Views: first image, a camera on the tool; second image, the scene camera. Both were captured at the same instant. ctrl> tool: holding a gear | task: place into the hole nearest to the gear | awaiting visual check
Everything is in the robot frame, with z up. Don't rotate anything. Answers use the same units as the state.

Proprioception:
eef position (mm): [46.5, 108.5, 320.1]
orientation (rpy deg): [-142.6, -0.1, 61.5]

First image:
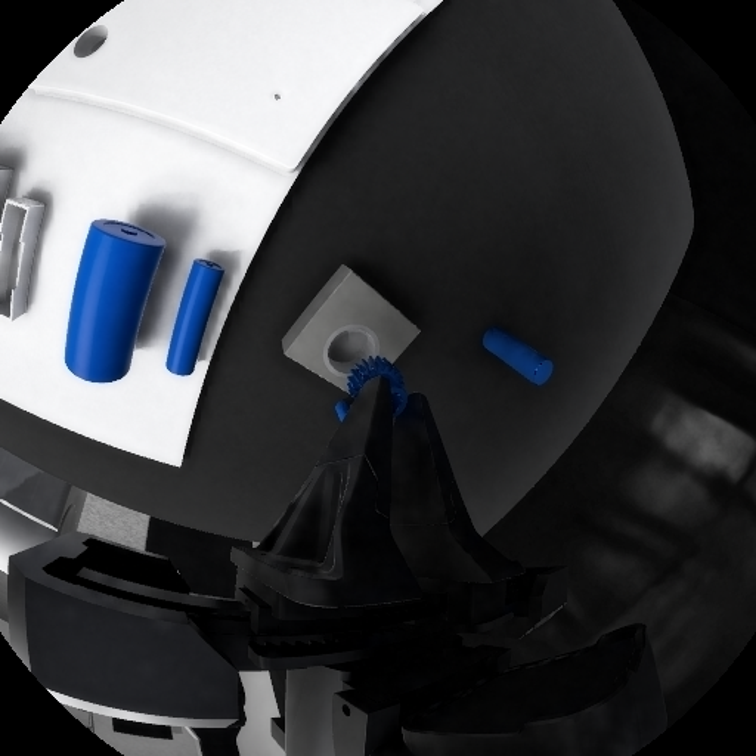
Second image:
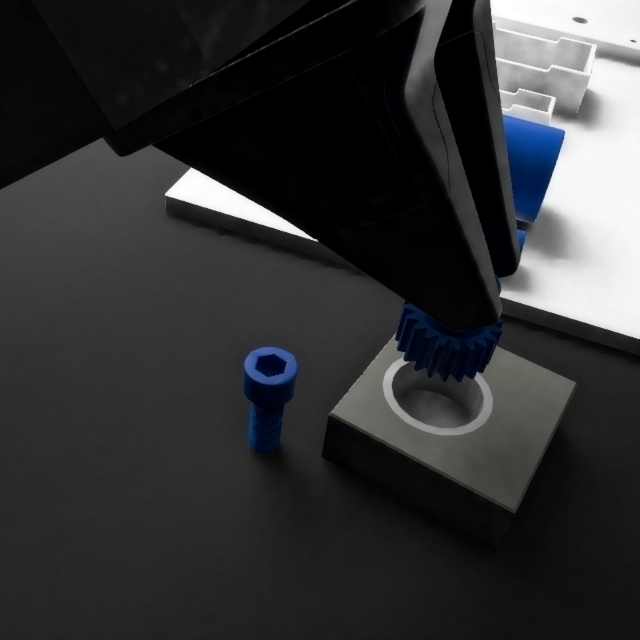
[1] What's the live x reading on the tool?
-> 46.5
